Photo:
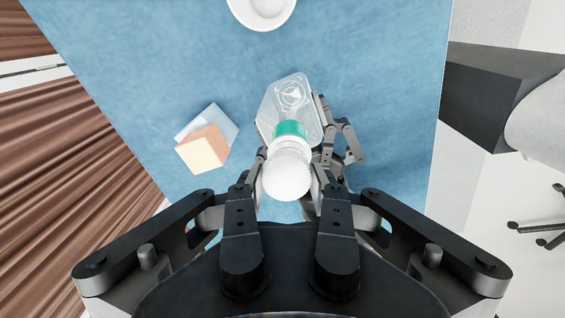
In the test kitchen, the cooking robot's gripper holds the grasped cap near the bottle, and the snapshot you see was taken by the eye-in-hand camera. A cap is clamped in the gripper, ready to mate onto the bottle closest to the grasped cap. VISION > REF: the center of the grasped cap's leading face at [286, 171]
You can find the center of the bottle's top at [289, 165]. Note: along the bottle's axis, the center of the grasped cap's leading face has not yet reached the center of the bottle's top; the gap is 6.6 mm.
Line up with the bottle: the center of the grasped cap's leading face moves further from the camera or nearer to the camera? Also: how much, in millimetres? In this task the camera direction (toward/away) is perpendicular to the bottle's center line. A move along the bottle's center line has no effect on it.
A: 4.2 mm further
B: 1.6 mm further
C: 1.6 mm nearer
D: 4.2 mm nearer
C
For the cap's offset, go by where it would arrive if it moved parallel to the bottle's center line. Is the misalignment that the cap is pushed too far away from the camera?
Yes
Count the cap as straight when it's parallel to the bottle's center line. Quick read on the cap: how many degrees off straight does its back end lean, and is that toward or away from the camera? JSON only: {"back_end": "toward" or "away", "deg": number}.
{"back_end": "toward", "deg": 13}
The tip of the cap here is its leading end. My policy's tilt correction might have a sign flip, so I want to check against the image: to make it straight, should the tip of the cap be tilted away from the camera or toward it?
The tip should be tilted toward the camera.
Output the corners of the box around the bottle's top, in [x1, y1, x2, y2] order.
[269, 148, 308, 180]
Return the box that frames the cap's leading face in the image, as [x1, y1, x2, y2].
[262, 148, 310, 193]
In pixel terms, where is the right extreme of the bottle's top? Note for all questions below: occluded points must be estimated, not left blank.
[308, 165]
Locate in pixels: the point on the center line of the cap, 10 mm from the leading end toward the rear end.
[286, 177]
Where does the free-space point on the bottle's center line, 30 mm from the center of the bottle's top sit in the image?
[288, 191]
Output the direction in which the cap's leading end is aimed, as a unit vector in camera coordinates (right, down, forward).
[0.02, -0.35, 0.94]
